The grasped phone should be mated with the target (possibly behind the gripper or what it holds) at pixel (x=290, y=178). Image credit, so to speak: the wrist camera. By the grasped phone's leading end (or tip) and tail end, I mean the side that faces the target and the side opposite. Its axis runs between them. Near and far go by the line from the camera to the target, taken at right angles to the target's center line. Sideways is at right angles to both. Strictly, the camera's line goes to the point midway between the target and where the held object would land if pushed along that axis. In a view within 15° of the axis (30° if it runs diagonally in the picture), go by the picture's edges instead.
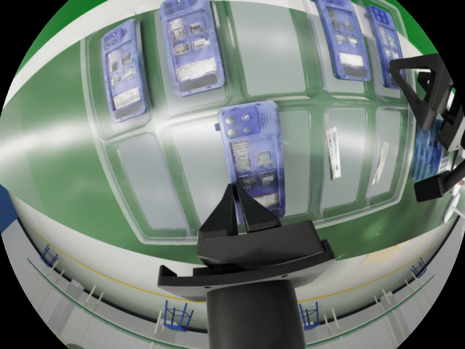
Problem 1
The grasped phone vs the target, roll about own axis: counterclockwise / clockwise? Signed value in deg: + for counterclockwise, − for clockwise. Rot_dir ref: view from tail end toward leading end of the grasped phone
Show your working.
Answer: Across its leading end, its midline runs from [224, 172] to [280, 162]
Matched to the target, that would run from [224, 171] to [280, 162]
So it's rolled about 1° counterclockwise
So: 1
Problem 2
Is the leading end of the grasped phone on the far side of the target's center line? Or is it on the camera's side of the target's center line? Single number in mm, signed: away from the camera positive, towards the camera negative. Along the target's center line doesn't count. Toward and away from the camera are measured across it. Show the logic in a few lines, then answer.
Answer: Leading end at [252, 166], target at [290, 178]
Gap along the axis ≈ 2.1 mm
Pushed straight in, it lands at [252, 166]
Its miss has a component of 27.4 px towards the camera
Scale that way ≈ 0.84 px/mm
Offset = 27.4 / 0.84 = 32.6 mm
So: -32.6
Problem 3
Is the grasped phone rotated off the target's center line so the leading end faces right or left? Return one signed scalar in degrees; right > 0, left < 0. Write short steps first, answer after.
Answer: Leading end at [252, 166]
10 mm back along its center line: [254, 170]
If it were straight, that would be at [253, 170]
The difference has a component of 0.6 px right
At about 1.02 px/mm, that's 0.6 / 1.02 = 0.6 mm
Its tail end leans asin(0.6 / 10) = 3° that way, so its leading end points left
So: -3
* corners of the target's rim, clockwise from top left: [243, 109], [322, 102], [316, 224], [259, 234]
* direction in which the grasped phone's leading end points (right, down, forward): [-0.03, -0.40, 0.92]
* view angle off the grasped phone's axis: 23°
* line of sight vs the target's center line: 31°
